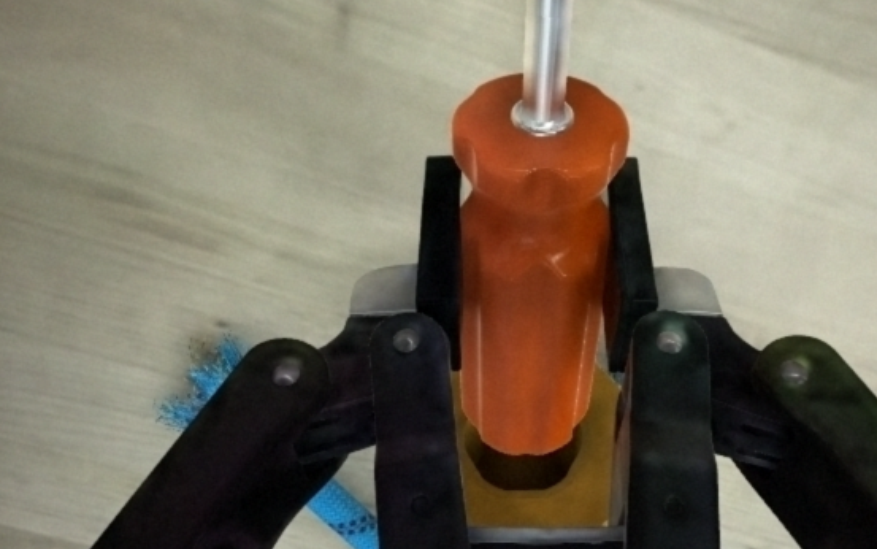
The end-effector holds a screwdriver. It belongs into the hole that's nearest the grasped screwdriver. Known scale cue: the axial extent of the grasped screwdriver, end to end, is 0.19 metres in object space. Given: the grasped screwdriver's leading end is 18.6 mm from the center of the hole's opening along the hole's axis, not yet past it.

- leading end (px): [524, 409]
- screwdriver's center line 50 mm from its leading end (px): [532, 263]
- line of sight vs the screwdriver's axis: 34 degrees
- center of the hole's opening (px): [522, 435]
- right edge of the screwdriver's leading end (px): [580, 413]

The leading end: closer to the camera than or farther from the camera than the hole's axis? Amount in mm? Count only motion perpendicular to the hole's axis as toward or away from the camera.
closer, 2.8 mm
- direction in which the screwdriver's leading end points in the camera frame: [-0.02, 0.72, 0.70]
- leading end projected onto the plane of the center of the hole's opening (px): [522, 445]
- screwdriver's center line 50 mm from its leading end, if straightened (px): [532, 278]

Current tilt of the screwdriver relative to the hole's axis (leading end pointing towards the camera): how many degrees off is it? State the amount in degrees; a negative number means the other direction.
4

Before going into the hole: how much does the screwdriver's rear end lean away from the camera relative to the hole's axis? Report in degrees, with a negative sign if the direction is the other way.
4
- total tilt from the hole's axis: 4 degrees
